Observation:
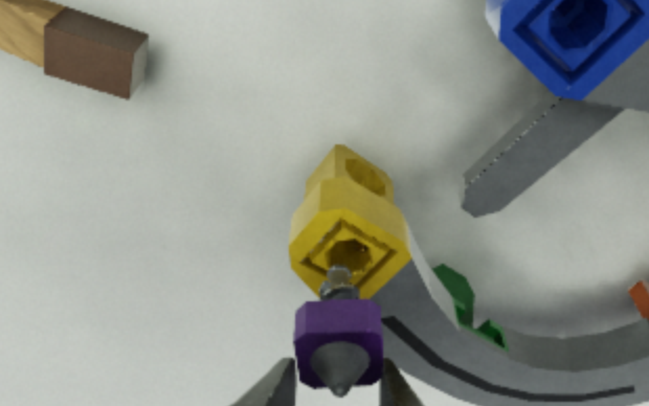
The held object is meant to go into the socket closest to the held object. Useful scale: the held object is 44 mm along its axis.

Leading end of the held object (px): (339, 269)
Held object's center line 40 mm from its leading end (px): (340, 380)
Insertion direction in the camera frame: [-0.04, -0.65, 0.76]
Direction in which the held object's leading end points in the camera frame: [-0.06, -0.65, 0.76]
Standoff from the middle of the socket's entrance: 1 mm
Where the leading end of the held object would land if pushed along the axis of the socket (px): (339, 265)
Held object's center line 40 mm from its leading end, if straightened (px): (336, 381)
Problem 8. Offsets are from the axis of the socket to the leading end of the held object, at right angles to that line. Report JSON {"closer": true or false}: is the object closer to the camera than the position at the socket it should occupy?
{"closer": false}
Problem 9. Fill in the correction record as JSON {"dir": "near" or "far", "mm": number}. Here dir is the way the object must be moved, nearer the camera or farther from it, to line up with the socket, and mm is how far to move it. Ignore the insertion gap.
{"dir": "near", "mm": 3}
